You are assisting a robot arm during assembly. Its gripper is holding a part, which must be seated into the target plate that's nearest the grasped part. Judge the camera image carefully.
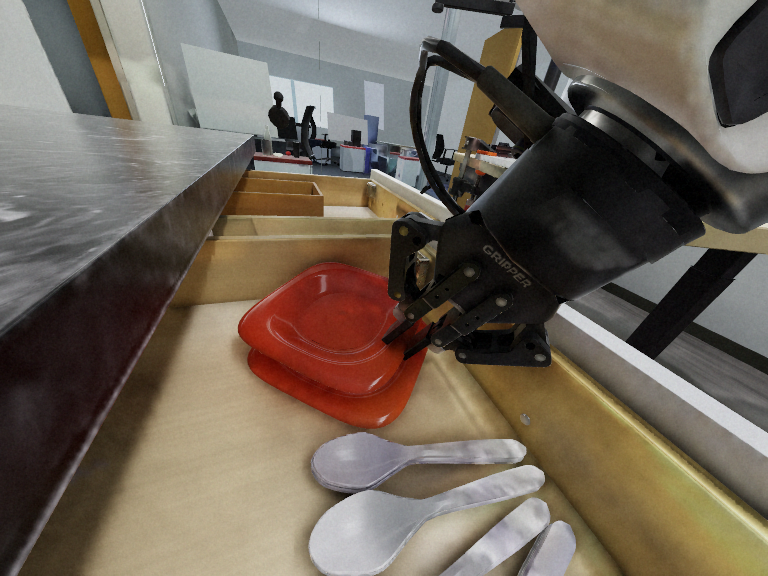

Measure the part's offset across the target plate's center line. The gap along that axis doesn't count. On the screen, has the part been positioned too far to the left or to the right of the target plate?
It has been positioned too far to the left.

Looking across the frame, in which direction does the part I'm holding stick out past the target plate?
To the left.

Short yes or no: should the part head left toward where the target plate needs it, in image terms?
No

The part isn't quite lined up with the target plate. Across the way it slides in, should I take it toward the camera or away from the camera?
toward

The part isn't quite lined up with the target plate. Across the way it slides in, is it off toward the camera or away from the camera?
away

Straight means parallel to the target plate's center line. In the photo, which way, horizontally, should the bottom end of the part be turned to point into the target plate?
Left

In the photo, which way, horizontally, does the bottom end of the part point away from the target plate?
Right

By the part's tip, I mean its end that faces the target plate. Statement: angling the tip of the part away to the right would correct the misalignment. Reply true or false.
false

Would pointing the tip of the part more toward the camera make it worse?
No

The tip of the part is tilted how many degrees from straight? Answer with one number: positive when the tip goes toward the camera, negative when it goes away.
-4.0°

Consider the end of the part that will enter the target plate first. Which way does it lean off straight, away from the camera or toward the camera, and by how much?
Away from the camera, 4.0°
